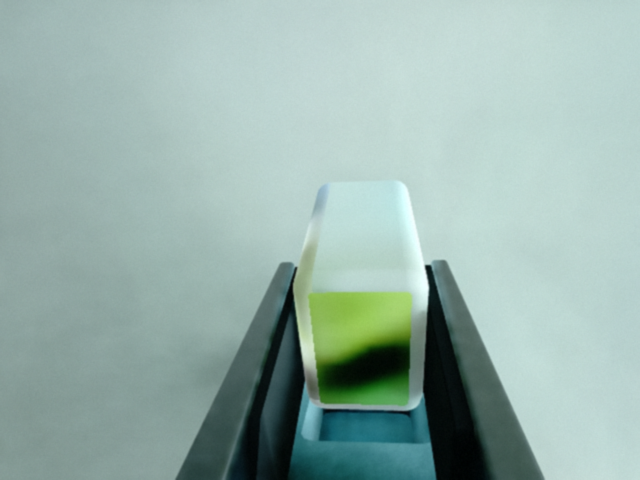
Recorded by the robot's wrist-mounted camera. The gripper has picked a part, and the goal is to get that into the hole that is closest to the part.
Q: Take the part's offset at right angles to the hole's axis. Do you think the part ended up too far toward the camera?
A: Yes
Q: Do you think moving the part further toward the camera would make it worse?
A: Yes
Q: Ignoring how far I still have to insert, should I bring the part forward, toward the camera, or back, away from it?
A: I should bring it back.
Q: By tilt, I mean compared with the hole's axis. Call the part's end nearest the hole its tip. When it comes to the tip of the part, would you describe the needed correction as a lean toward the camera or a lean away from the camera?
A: Toward
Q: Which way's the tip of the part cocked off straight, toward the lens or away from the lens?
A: Away
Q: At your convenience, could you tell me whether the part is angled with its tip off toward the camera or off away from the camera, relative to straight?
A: Away
